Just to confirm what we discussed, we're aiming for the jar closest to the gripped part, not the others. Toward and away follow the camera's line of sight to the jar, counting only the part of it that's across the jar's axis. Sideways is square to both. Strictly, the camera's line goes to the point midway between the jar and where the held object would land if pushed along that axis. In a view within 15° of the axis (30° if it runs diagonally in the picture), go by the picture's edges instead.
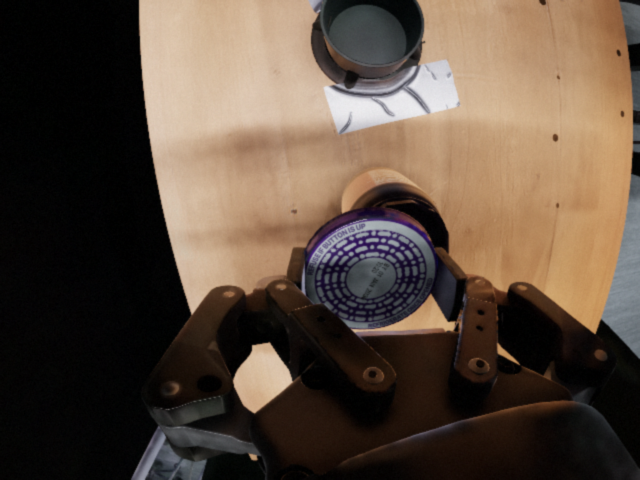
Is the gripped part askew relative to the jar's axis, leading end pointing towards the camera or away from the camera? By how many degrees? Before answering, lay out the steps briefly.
If it were straight, the gripped part would be seen about 26° from end-on
It's seen about 35° from end-on
Its rear end leans 35 - 26 = 9° away from the camera, so its leading end points towards the camera
=> Towards, 9°
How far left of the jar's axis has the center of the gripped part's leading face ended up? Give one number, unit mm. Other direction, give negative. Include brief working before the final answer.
Leading end at x=369, y=269, jar at x=403, y=250
Gap along the axis ≈ 34.8 mm
Pushed straight on, it lands at x=363, y=244
Its miss has a component of 35.2 px left
Scale that way ≈ 1.67 px/mm
Offset = 35.2 / 1.67 = 21.1 mm
=> +21.1
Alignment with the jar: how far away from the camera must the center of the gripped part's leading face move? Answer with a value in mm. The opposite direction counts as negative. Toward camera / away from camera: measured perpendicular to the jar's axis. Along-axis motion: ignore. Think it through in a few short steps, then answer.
Leading end at x=369, y=269, jar at x=403, y=250
Gap along the axis ≈ 34.8 mm
Pushed straight on, it lands at x=363, y=244
Its miss has a component of 20.1 px towards the camera
Scale that way ≈ 1.54 px/mm
Offset = 20.1 / 1.54 = 13.1 mm
=> +13.1
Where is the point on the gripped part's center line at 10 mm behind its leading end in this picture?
x=372, y=281
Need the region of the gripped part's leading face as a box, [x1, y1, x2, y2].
[300, 206, 434, 319]
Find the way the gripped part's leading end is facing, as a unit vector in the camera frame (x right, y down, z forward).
[-0.01, -0.48, 0.88]
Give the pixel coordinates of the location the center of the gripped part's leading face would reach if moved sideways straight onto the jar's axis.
x=416, y=276
